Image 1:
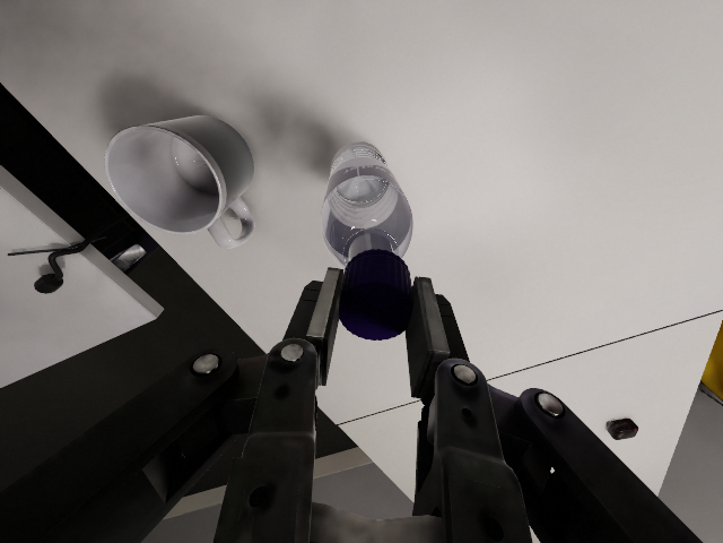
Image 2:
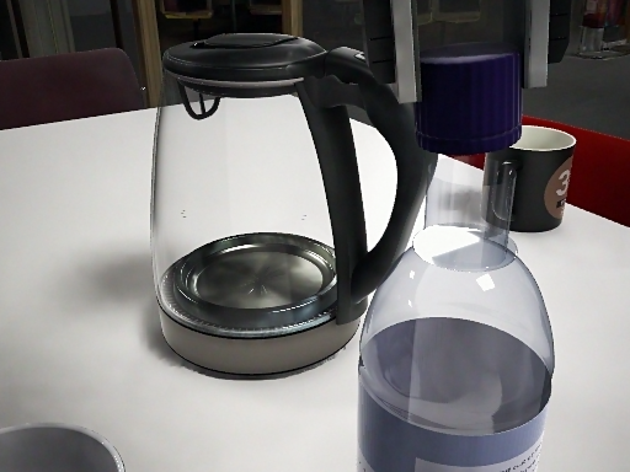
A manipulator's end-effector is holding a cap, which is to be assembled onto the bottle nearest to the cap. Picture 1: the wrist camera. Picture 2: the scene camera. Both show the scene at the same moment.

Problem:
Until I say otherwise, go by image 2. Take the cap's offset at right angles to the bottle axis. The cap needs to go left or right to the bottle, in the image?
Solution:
Right

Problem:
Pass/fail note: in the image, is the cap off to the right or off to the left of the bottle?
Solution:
Off to the left

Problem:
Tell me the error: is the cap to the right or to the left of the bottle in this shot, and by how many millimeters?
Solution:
To the left, 1.9 millimeters

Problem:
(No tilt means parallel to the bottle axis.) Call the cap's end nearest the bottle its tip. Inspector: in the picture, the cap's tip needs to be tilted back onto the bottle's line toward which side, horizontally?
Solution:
Left

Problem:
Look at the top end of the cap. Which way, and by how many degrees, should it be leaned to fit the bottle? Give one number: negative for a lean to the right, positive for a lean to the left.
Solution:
-6.1°

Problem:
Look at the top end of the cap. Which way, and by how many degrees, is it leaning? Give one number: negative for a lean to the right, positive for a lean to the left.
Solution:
+6.1°

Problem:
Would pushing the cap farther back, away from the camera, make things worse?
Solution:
Yes

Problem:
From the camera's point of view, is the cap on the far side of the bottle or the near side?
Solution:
The far side

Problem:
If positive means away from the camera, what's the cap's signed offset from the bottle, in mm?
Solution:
+5.7 mm

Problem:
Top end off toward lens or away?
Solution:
toward
